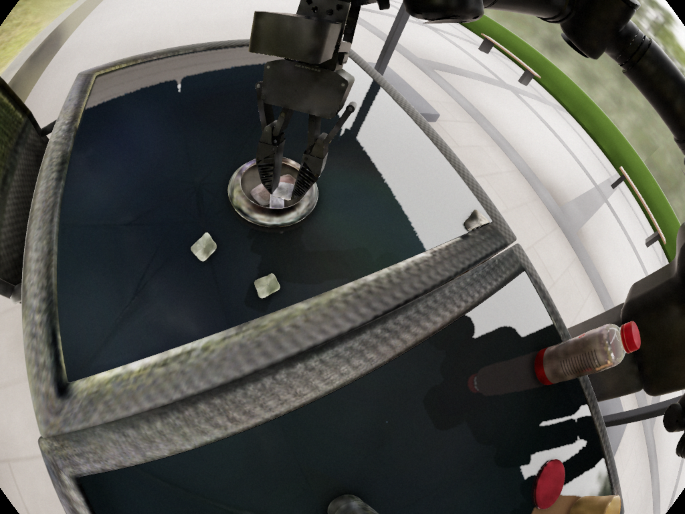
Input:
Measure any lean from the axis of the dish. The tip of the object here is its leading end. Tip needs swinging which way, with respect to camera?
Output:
Away from the camera.
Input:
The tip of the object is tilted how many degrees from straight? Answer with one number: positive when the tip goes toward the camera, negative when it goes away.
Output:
+8°
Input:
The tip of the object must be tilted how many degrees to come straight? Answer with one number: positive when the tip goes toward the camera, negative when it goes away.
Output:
-8°
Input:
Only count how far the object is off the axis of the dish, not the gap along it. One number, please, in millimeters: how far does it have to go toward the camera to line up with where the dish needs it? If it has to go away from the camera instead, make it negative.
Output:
-25.0 mm
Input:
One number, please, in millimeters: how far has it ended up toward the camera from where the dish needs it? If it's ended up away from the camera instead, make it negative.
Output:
+25.0 mm
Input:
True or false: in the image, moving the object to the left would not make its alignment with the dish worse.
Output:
True
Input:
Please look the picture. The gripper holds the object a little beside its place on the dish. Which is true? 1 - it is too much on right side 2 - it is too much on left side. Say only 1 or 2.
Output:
1
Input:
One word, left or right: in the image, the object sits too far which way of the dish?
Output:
right
